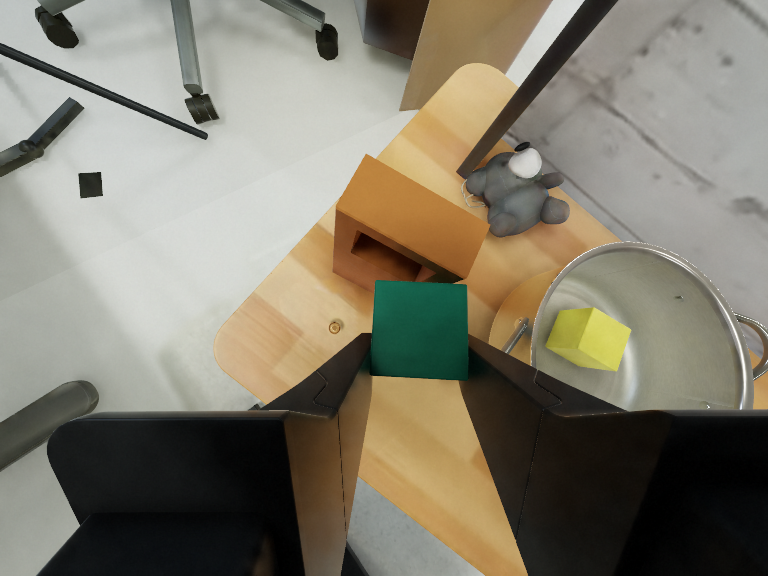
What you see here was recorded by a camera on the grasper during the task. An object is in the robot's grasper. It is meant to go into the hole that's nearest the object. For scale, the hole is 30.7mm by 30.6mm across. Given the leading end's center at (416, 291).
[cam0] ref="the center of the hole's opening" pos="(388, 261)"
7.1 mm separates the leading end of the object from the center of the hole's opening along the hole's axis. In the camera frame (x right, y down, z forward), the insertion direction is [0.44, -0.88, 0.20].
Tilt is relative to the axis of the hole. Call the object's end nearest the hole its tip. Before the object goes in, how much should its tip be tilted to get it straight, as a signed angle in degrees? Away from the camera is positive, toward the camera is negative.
-2.3°
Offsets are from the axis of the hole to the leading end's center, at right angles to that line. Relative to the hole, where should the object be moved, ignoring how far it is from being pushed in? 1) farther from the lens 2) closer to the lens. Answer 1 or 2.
1
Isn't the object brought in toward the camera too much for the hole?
Yes
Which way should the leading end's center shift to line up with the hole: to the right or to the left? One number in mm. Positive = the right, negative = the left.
-14
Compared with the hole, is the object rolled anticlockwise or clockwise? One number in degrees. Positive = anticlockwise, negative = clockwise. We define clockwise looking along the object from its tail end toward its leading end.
11.9
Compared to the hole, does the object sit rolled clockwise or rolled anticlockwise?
Anticlockwise
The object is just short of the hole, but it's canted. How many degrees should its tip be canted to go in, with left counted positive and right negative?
-23.1°
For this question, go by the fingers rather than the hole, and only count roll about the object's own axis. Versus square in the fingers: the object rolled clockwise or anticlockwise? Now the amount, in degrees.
0.2° anticlockwise
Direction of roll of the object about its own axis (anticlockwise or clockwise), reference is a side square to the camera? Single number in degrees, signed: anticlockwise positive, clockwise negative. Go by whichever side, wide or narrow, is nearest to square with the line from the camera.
-5.4
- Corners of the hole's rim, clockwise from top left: (356, 229), (437, 273), (412, 285), (350, 252)
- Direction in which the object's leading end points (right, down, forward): [0.05, -0.97, 0.24]
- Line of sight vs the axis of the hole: 73.6°
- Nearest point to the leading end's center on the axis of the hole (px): (380, 277)
